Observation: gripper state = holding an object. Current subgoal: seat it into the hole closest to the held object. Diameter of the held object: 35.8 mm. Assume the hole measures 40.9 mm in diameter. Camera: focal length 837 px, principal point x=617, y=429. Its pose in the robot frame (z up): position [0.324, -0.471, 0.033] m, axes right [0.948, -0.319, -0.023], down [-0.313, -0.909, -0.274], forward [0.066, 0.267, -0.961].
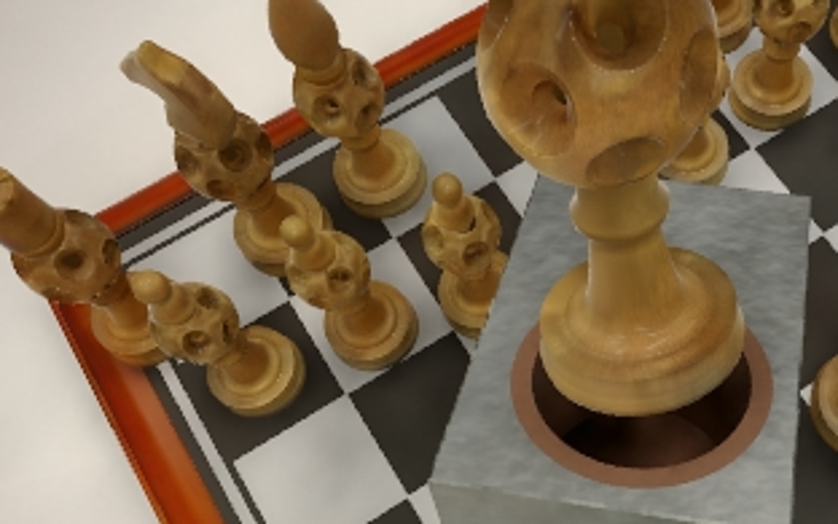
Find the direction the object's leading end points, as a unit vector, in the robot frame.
[-0.02, -0.42, -0.91]
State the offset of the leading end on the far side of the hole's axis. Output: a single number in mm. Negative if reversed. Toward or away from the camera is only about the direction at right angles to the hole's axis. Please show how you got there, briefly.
Leading end at x=642, y=343, hole at x=641, y=376
Gap along the axis ≈ 9.5 mm
Pushed straight in, it lands at x=641, y=377
Its miss has a component of 1.1 px toward the camera
Scale that way ≈ 4.16 px/mm
Offset = 1.1 / 4.16 = 0.3 mm
Final answer: -0.3
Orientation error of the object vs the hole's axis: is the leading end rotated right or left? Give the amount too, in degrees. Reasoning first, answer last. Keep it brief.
Leading end at x=642, y=343
50 mm back along its center line: x=598, y=72
If it were straight, that would be at x=654, y=84
The difference has a component of 57.5 px left
At about 7.68 px/mm, that's 57.5 / 7.68 = 7.5 mm
Its tail end leans asin(7.5 / 50) = 9° that way, so its leading end points right
Final answer: right, 9 degrees
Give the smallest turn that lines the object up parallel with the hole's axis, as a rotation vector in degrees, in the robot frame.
[7, 6, -3]
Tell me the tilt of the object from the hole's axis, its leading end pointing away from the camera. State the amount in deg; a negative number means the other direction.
-4
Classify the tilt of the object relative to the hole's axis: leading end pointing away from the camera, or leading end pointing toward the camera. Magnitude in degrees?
toward, 4 degrees
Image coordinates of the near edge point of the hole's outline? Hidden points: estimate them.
x=637, y=469
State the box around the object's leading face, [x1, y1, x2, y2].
[544, 277, 744, 420]
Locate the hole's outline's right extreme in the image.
x=751, y=381
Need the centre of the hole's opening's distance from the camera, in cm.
15.6 cm
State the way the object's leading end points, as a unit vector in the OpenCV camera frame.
[0.14, 0.64, 0.76]
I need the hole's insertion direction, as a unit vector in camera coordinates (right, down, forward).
[-0.01, 0.58, 0.81]
